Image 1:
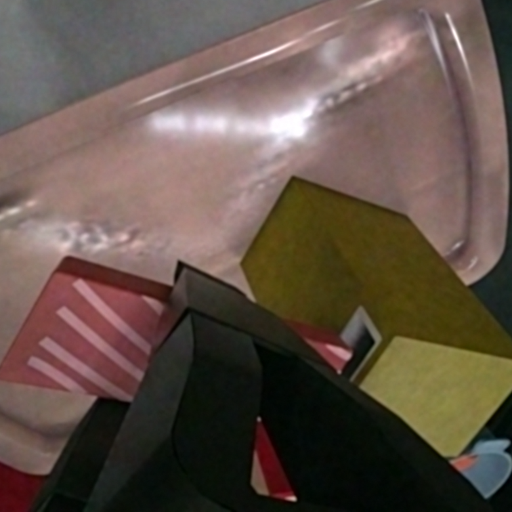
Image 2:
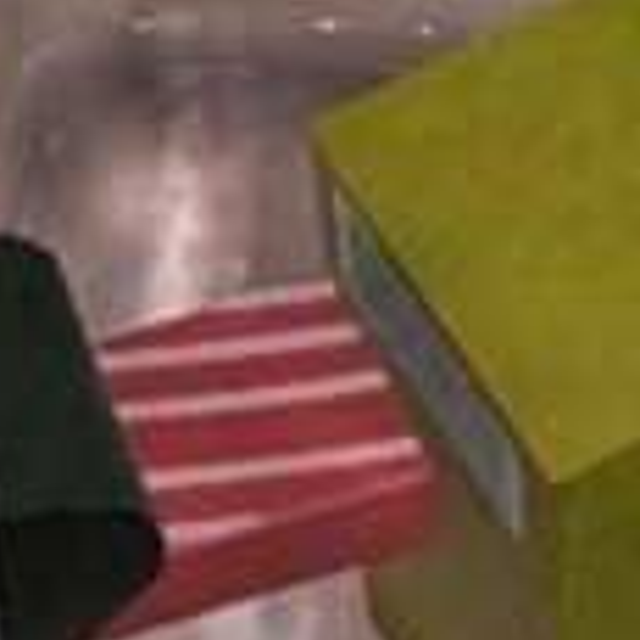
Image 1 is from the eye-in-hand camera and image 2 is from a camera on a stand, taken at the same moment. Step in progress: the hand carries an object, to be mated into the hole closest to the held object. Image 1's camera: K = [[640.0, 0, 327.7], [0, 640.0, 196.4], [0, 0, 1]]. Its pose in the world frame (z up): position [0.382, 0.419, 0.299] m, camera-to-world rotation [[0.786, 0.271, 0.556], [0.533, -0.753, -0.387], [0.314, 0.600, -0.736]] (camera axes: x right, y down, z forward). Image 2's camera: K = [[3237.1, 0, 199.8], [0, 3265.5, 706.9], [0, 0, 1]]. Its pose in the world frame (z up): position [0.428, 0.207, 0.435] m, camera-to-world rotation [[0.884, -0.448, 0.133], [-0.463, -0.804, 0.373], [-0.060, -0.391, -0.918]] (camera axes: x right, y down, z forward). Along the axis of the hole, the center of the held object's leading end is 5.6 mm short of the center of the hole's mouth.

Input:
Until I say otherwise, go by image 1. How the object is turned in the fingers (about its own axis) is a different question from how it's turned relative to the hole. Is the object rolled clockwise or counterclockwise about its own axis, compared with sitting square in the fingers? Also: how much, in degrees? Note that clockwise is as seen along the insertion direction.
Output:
counterclockwise, 13 degrees

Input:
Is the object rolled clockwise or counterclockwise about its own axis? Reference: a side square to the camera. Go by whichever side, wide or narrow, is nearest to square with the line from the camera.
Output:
clockwise

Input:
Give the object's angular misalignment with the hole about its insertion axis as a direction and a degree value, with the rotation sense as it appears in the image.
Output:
anticlockwise 9 deg

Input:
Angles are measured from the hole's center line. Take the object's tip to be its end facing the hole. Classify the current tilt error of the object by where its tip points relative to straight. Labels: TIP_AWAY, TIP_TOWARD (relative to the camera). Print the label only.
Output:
TIP_AWAY

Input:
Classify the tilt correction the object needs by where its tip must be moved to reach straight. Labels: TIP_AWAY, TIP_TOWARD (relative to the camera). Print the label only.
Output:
TIP_TOWARD
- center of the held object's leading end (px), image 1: (322, 379)
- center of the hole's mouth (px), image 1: (341, 363)
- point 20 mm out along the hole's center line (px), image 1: (280, 353)
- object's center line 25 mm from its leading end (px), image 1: (249, 363)
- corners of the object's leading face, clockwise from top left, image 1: (337, 331), (355, 350), (306, 427), (291, 405)
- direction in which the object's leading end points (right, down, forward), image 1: [0.69, 0.33, 0.64]
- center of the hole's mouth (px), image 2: (426, 362)
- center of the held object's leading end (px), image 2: (385, 404)
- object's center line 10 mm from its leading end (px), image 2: (269, 442)
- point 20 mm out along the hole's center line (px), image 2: (211, 470)
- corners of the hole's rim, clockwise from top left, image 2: (345, 206), (506, 442), (509, 519), (353, 288)
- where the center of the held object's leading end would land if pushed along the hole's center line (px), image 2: (446, 373)
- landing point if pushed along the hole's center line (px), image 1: (338, 381)
